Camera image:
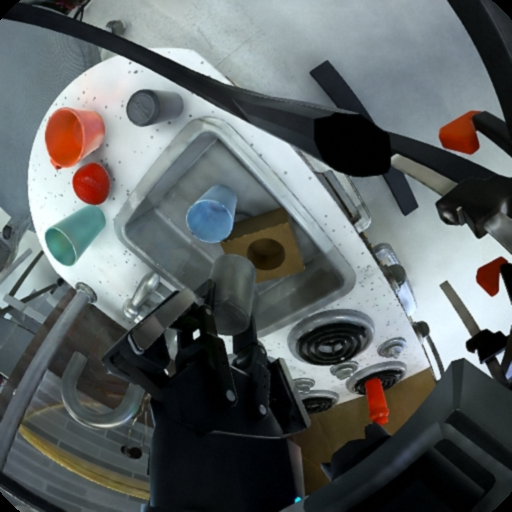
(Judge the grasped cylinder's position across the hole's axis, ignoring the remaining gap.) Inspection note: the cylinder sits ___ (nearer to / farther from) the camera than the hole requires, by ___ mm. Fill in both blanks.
Nearer to, 11 mm

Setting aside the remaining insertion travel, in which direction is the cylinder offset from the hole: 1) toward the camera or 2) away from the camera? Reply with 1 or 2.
1

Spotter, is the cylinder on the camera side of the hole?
Yes

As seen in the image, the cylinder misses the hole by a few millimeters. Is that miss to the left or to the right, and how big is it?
To the left, 31 mm

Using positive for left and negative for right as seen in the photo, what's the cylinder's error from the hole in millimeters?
+31 mm

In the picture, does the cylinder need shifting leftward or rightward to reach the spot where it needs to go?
It needs shifting rightward.
